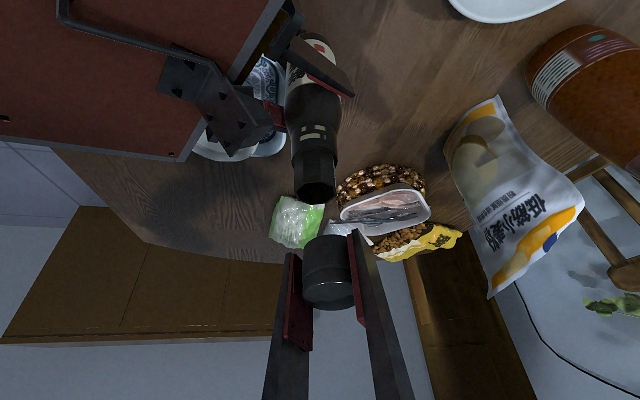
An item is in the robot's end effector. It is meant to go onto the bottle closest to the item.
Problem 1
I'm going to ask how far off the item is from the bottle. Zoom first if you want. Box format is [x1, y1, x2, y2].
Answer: [200, 110, 410, 320]
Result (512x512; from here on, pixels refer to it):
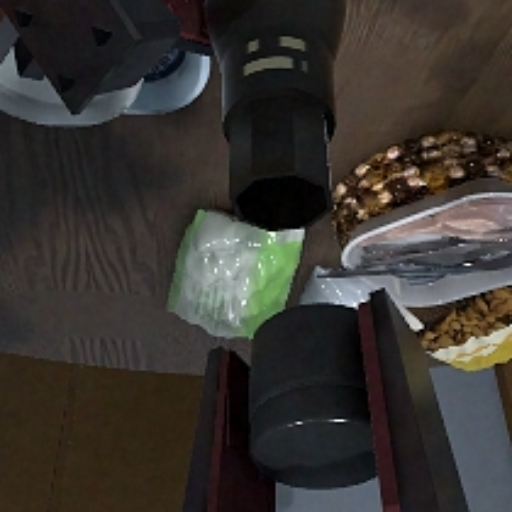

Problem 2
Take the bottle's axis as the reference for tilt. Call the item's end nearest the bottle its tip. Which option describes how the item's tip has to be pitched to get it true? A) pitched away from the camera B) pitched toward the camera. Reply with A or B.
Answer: B

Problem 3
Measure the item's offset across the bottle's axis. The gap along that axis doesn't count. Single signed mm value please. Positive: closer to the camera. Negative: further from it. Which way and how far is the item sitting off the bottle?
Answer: -14

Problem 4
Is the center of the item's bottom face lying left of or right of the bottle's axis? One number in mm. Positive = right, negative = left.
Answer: 7

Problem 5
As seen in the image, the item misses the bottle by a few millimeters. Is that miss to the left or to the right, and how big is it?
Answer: To the right, 7 mm

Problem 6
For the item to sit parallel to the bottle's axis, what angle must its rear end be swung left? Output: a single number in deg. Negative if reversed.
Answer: 0

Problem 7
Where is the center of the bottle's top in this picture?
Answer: [282, 204]

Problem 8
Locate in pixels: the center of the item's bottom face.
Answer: [318, 346]

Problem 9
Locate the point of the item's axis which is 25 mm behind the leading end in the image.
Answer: [325, 450]

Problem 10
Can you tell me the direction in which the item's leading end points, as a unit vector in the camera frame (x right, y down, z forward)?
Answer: [-0.02, -0.67, 0.74]

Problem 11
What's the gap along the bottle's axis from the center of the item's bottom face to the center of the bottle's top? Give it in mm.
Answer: 31 mm

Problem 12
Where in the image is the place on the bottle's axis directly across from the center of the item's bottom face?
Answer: [286, 323]

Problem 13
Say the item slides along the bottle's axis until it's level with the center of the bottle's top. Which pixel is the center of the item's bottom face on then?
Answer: [311, 234]

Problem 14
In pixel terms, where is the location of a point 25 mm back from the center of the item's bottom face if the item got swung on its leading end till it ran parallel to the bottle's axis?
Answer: [326, 460]
